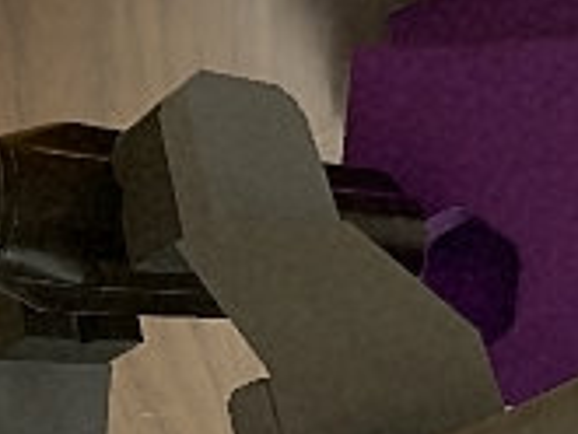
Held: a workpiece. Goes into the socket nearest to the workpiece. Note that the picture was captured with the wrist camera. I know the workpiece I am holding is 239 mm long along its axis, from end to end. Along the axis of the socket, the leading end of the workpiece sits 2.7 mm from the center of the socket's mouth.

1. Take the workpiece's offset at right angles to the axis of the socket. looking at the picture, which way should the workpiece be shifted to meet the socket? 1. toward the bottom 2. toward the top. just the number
1
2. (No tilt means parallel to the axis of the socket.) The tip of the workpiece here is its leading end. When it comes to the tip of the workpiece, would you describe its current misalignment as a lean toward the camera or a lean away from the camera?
Toward
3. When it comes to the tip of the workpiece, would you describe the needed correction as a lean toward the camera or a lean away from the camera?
Away
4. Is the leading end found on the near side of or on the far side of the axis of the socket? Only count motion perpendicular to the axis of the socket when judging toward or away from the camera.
far side
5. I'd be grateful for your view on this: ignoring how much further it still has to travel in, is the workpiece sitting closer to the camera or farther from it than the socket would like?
farther
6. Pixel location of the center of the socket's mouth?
x=450, y=284
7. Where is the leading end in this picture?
x=385, y=243
